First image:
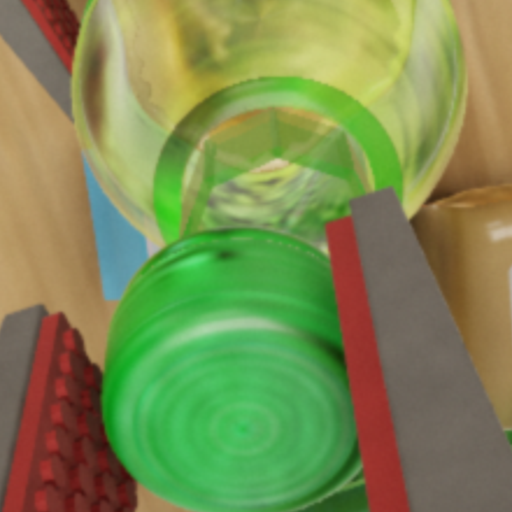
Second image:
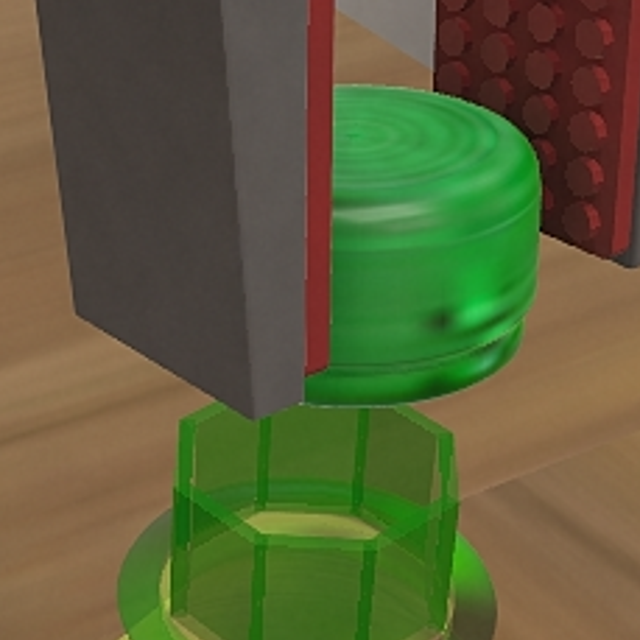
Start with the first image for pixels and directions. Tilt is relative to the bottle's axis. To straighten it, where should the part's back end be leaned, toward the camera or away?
It should be leaned toward the camera.

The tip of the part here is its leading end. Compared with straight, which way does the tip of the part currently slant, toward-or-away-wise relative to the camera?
Toward the camera

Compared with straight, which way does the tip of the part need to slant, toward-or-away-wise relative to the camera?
Away from the camera

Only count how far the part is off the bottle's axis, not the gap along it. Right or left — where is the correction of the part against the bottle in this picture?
Right

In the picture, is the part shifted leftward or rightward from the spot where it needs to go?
It's shifted leftward.

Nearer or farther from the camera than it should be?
farther

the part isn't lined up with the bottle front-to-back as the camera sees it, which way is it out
back, away from the camera
